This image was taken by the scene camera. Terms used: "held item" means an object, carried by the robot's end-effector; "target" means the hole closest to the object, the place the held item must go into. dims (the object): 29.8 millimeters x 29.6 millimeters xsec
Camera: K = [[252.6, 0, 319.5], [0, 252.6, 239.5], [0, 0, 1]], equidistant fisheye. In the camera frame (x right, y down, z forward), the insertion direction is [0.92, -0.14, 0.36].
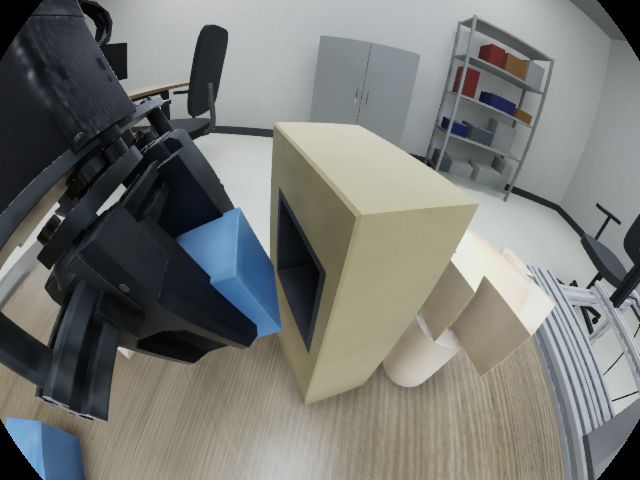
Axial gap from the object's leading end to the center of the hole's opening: 9.7 mm
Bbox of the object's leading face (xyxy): [235, 205, 282, 331]
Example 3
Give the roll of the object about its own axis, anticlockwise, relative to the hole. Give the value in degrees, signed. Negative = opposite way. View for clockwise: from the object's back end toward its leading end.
+2
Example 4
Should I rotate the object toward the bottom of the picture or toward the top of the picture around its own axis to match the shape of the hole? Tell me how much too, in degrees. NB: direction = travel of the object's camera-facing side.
2° down
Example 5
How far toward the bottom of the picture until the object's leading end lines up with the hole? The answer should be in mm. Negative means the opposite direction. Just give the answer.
+2.8
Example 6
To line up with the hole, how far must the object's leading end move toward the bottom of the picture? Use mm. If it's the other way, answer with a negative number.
+2.8
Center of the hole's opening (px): (292, 272)
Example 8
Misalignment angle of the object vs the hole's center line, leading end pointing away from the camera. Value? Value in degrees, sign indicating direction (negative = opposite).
-23
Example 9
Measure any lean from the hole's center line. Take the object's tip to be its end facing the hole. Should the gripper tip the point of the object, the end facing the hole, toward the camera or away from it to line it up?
Away from it
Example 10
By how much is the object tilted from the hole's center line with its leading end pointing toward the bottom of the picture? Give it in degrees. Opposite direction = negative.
-9
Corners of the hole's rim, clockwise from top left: (280, 197), (320, 273), (306, 344), (278, 271)
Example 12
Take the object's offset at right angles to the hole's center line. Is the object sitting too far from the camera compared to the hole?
Yes
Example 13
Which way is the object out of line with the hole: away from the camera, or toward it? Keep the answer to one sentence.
It is out of line away from the camera.
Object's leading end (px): (259, 268)
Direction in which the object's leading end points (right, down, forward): [0.94, -0.33, -0.02]
